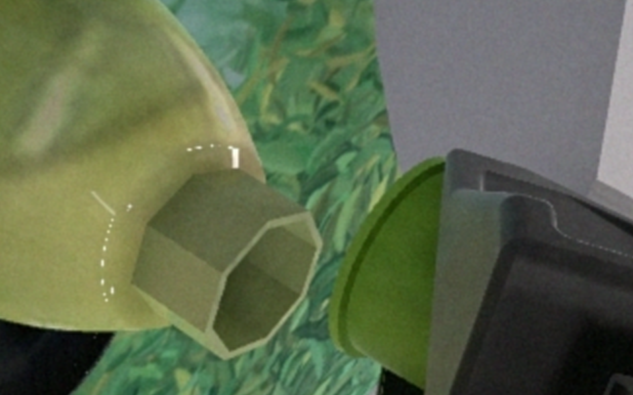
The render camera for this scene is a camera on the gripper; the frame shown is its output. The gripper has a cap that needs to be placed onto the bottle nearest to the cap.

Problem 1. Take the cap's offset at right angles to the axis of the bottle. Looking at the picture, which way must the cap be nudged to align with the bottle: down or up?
Down
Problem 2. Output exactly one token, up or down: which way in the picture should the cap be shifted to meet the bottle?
down
